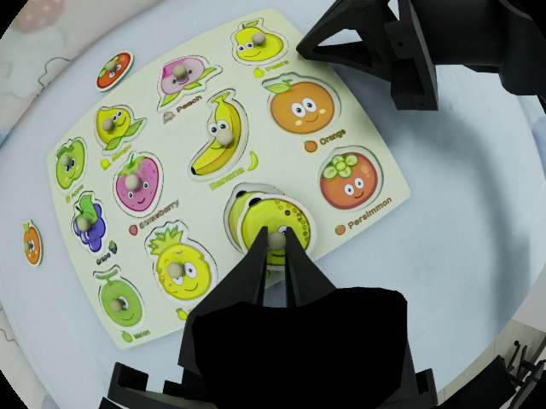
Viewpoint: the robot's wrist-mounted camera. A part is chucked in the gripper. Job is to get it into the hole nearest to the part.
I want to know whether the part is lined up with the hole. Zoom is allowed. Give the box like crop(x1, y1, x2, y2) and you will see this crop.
crop(160, 130, 370, 340)
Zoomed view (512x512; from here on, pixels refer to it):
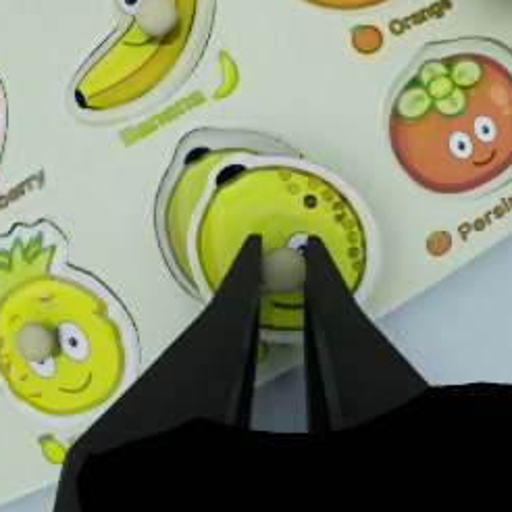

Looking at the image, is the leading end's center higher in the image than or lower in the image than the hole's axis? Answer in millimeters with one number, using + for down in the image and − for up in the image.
7.3

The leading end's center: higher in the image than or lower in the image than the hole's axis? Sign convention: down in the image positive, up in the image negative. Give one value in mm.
7.3
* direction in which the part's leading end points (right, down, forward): [0.02, -0.22, 0.98]

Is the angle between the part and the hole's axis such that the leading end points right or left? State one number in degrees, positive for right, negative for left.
2
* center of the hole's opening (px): (243, 223)
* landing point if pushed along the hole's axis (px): (283, 249)
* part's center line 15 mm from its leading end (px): (284, 274)
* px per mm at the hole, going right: 3.6

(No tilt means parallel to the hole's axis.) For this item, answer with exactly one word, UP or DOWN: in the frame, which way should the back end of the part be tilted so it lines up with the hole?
UP
